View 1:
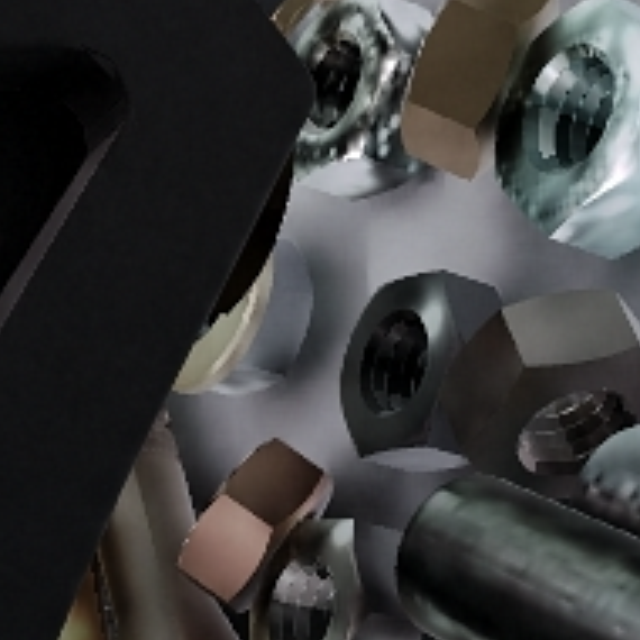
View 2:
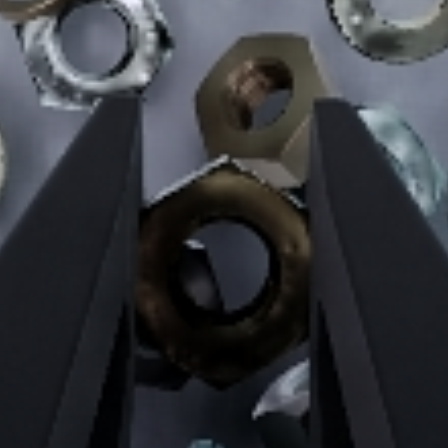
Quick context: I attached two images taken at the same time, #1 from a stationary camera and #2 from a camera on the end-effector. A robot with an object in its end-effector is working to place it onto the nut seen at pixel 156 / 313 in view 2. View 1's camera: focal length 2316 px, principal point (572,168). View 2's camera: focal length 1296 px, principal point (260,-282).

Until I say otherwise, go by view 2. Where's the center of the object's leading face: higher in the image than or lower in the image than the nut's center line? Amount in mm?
higher, 6 mm
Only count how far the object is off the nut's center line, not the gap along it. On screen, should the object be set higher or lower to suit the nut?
lower
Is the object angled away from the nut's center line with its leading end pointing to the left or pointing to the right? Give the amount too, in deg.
right, 7 degrees
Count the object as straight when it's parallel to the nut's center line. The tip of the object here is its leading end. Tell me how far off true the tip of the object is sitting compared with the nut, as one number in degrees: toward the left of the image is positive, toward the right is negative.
-7°
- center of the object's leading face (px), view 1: (240,196)
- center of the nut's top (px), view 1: (393,362)
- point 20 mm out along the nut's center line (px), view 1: (149,291)
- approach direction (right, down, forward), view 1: [0.73, 0.28, 0.62]
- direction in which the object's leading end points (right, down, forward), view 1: [0.81, 0.22, 0.54]
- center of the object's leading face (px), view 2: (222,261)
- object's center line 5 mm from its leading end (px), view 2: (223,270)
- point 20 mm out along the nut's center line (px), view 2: (178,356)
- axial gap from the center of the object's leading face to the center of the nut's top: 16 mm
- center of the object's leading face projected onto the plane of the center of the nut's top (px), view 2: (199,239)
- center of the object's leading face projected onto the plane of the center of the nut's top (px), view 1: (428,258)
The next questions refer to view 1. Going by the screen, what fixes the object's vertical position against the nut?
Bring it lower
